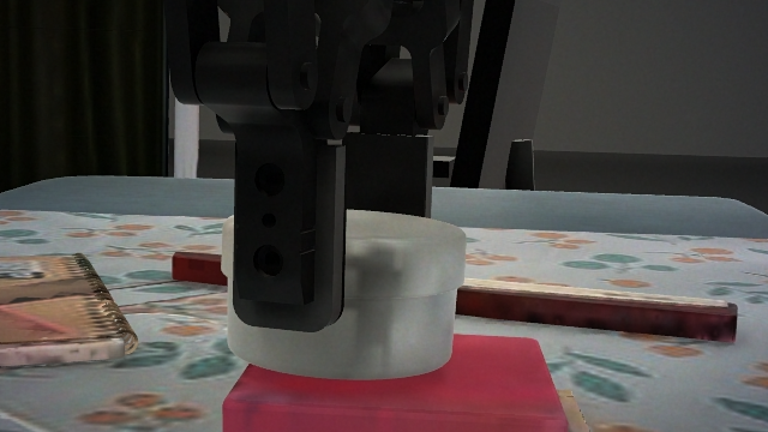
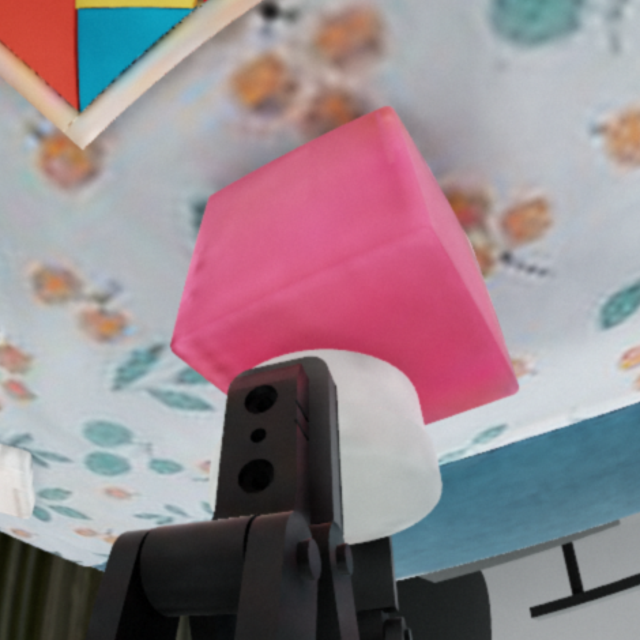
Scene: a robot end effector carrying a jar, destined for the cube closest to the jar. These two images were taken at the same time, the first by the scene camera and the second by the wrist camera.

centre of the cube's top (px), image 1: (401, 364)
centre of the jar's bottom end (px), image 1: (339, 352)
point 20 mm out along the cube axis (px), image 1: (404, 280)
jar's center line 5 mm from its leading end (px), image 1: (340, 330)
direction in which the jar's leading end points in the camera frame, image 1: [-0.05, 0.99, 0.13]
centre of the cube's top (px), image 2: (360, 373)
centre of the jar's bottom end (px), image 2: (321, 409)
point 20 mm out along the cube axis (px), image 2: (366, 438)
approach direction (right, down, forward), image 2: [-0.06, -0.81, 0.59]
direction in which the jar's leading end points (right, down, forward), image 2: [-0.07, -0.79, 0.61]
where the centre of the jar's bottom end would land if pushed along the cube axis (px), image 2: (321, 399)
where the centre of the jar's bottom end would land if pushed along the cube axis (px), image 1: (338, 366)
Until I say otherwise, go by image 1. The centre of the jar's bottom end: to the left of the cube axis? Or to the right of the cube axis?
left
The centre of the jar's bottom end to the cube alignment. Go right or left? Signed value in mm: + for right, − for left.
14.6
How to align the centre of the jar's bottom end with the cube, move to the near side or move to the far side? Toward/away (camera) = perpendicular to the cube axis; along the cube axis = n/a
far side
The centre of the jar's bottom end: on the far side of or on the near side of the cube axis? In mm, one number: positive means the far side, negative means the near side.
-2.9
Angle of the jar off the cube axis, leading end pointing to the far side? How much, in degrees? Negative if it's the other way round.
-1.1
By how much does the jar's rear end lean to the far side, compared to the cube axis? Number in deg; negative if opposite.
1.1
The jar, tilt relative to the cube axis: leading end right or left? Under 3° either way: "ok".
ok
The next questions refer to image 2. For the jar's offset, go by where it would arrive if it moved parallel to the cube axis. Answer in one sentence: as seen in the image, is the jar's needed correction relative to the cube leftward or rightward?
Its needed correction is rightward.
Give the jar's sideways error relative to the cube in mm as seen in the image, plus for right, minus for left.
-10.9 mm
